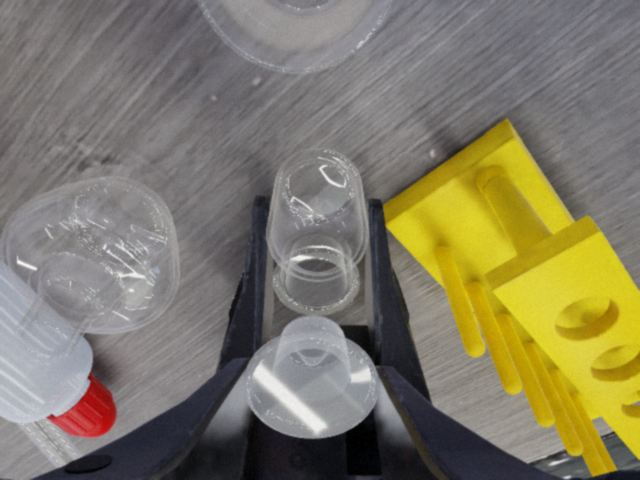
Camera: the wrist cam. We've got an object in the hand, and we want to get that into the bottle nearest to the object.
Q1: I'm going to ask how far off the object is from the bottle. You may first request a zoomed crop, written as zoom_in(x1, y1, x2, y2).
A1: zoom_in(180, 210, 430, 460)
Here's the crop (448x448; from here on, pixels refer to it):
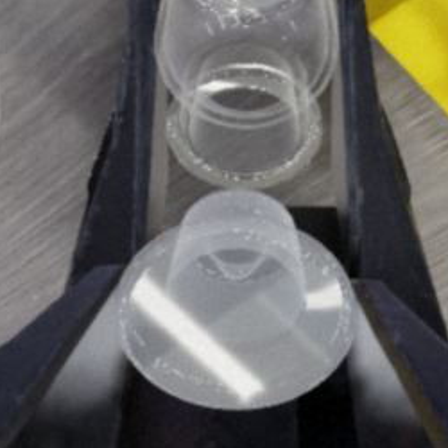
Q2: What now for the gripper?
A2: Swing the object's rear end 9.3° away from the camera, pivoting on its leading end. Move the object 1 mm right. Then slide it straight in.
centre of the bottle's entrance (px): [244, 135]
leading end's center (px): [238, 236]
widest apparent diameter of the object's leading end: 118 px
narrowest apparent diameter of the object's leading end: 95 px
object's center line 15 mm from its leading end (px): [236, 293]
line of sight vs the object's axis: 38.0°
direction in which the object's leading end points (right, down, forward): [0.01, -0.43, 0.90]
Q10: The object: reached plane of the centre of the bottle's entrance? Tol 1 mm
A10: no
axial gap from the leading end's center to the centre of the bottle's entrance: 29 mm
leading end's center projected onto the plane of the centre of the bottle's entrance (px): [240, 133]
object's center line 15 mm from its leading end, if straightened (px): [236, 304]
